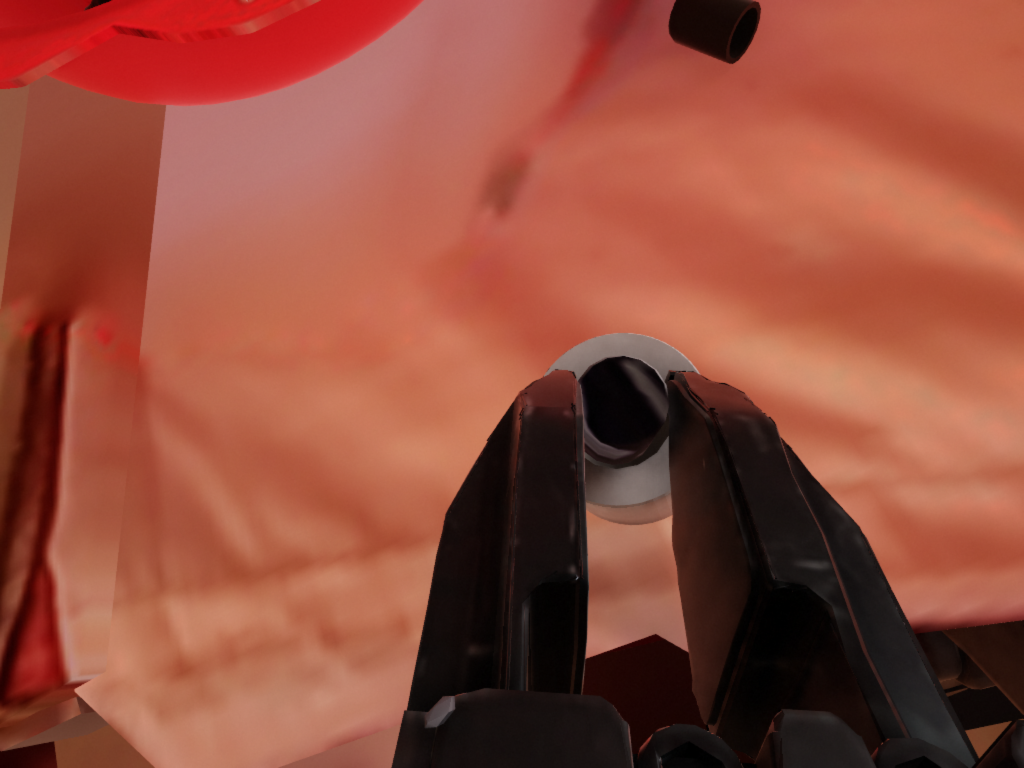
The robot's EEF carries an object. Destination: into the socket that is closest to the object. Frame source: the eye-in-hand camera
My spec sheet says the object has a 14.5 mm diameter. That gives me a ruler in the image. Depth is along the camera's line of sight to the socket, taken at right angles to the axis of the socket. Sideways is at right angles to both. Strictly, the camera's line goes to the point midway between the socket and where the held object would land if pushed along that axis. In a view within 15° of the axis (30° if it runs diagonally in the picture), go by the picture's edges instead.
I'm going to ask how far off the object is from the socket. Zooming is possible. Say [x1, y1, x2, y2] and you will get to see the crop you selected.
[480, 310, 730, 560]
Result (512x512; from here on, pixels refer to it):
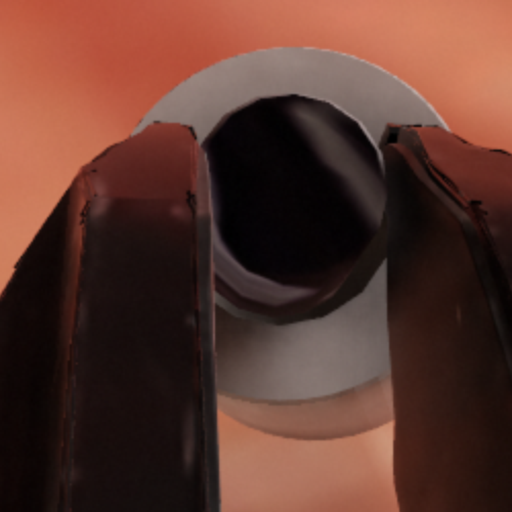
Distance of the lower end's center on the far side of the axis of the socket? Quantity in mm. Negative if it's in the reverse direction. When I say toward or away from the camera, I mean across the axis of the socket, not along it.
-3.1
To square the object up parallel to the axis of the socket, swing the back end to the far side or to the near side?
Far side
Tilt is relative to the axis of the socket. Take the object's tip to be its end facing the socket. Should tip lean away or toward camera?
toward
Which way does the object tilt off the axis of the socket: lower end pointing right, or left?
Left
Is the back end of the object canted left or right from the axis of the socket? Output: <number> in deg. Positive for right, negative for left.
9
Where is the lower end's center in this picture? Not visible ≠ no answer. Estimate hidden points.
(274, 234)
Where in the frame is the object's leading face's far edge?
(241, 160)
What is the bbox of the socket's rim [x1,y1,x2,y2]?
[171, 112, 395, 325]
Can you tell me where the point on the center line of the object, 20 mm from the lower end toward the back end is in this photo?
(293, 172)
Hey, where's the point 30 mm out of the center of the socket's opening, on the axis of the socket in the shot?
(226, 97)
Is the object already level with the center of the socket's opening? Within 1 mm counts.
No
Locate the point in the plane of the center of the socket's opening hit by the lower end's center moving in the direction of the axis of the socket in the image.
(282, 250)
